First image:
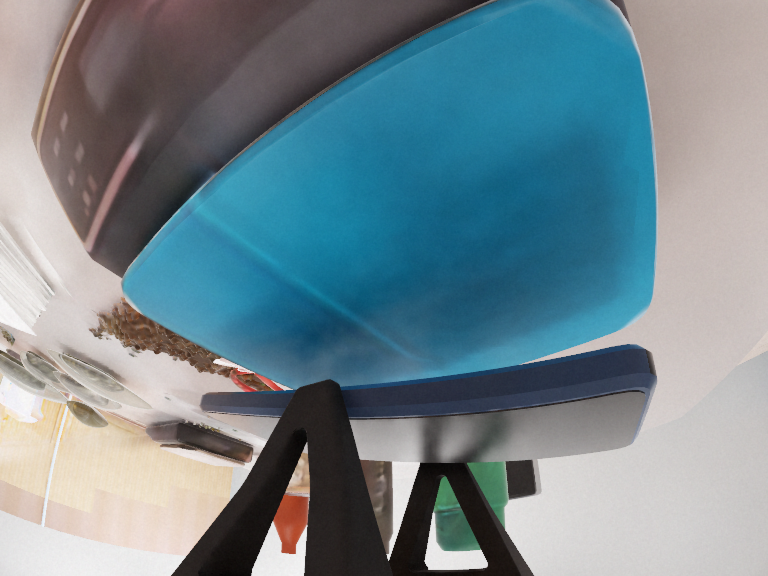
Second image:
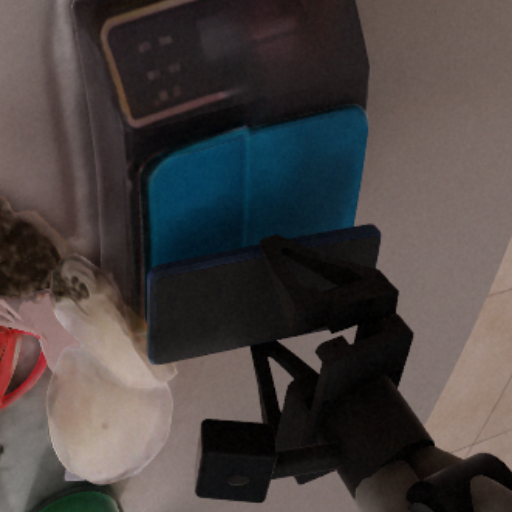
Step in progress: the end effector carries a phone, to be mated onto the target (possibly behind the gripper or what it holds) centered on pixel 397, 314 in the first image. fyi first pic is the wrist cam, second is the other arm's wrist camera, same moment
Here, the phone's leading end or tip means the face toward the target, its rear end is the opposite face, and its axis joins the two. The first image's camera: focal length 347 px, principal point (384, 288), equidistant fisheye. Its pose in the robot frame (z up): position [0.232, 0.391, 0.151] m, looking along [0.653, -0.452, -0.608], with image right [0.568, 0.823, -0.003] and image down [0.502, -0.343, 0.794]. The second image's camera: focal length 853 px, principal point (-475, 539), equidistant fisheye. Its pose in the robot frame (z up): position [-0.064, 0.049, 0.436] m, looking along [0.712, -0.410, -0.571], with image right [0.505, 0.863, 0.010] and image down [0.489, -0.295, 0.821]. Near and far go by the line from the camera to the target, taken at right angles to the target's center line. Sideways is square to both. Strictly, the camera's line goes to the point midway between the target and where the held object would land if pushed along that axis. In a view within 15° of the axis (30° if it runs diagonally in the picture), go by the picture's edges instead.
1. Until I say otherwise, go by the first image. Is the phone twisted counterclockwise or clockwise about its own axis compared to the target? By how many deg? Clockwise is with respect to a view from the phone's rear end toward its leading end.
0°
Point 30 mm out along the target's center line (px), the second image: (287, 256)
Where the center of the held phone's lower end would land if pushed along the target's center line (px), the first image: (393, 351)
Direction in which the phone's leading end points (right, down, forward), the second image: [0.13, -0.83, 0.55]
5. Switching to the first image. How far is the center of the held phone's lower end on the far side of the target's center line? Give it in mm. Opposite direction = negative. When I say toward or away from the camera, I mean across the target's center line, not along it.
+27
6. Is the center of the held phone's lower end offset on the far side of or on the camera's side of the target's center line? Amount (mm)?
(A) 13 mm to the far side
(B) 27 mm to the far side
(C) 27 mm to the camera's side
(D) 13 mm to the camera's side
B
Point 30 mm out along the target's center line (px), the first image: (398, 400)
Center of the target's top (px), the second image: (261, 224)
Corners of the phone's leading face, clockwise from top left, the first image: (199, 390), (651, 333), (634, 422), (310, 439)
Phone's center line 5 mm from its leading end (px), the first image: (392, 435)
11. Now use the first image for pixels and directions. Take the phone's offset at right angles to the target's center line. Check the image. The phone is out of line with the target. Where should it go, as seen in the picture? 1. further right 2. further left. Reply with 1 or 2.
1
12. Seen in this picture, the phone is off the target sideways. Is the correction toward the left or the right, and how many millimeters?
Toward the right, 2 mm
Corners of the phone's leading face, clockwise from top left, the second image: (145, 265), (376, 220), (359, 313), (145, 358)
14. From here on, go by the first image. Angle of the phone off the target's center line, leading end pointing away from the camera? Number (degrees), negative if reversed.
-2
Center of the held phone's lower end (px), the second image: (263, 289)
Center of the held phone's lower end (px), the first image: (394, 422)
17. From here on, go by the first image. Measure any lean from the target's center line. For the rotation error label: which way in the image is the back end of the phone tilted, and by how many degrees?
Left, 8°
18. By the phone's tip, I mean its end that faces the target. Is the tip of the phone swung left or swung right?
It's swung right.
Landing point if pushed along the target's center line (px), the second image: (239, 258)
